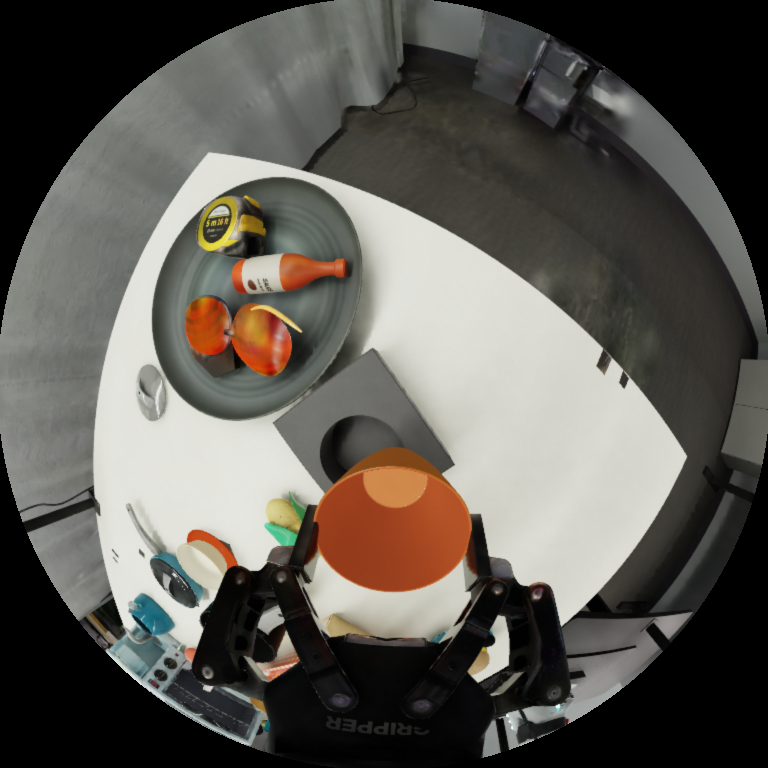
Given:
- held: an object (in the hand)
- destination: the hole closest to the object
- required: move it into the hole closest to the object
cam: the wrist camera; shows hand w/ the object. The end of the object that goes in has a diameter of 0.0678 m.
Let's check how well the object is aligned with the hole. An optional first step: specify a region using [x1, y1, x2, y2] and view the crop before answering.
[270, 380, 520, 630]
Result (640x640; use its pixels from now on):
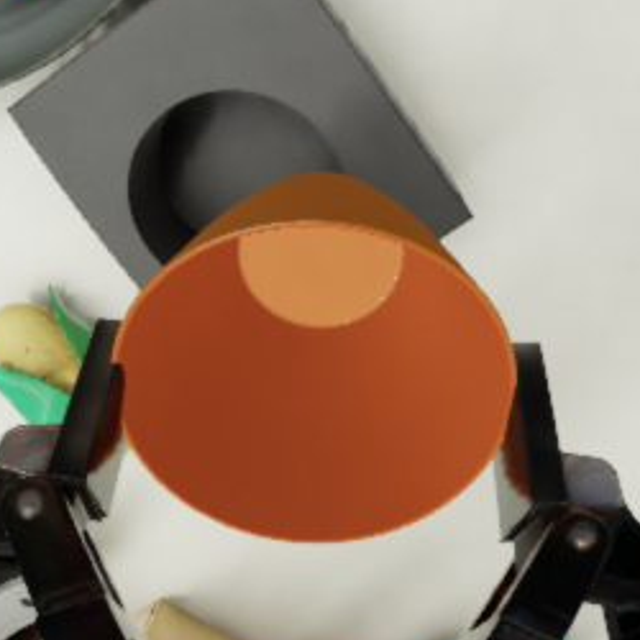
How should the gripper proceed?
Move the object 29 mm left and 6 mm to the near side. Then guide it straight in.
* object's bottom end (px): (320, 253)
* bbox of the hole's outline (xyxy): [128, 90, 347, 298]
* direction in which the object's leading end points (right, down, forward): [0.06, -0.04, 1.00]
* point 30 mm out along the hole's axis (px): (219, 236)
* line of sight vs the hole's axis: 21°
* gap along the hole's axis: 12 mm
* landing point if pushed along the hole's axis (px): (321, 237)
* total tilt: 2°
